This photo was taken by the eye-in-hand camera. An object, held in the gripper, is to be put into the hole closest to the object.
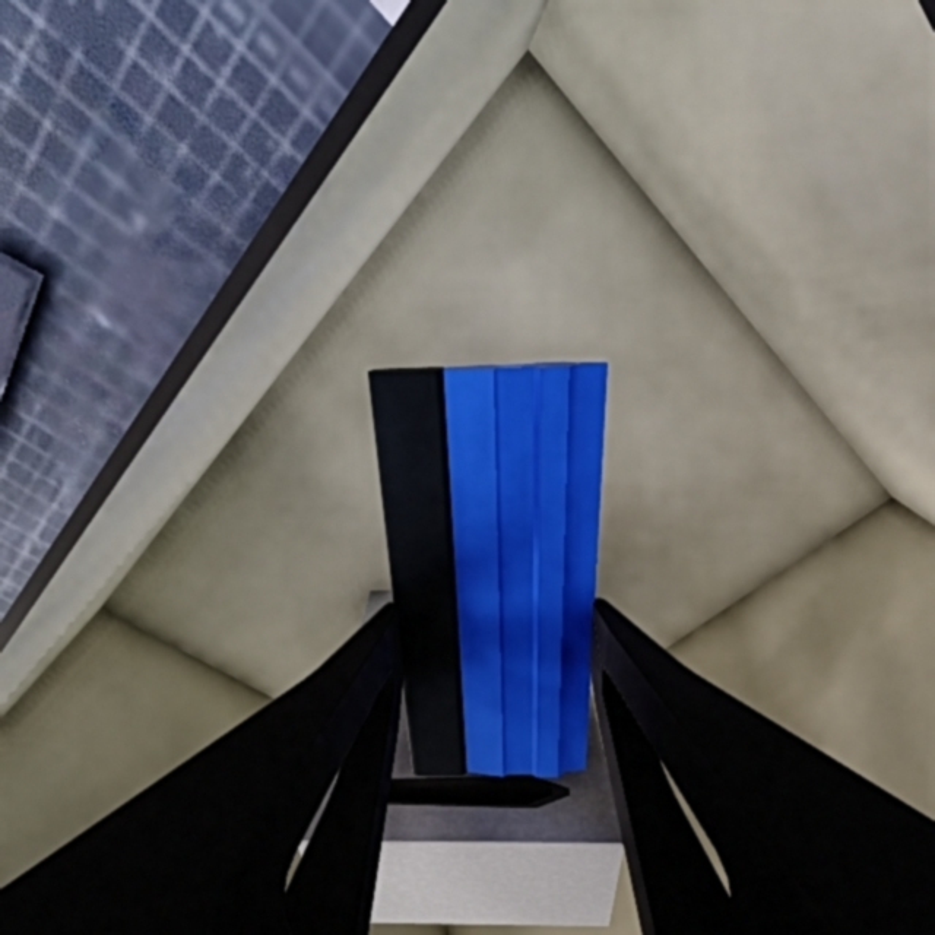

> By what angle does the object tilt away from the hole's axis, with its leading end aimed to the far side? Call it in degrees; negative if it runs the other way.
-7.0
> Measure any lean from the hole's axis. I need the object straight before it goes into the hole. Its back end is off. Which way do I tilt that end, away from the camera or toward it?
Toward the camera.
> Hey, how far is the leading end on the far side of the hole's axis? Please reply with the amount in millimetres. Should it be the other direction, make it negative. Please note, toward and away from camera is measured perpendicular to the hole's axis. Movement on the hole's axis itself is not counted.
-1
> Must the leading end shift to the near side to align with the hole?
no
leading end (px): (497, 767)
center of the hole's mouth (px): (467, 791)
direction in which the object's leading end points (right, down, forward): [0.04, 0.94, 0.35]
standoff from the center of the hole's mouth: 11 mm
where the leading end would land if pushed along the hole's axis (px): (498, 794)
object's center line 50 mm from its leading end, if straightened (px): (494, 614)
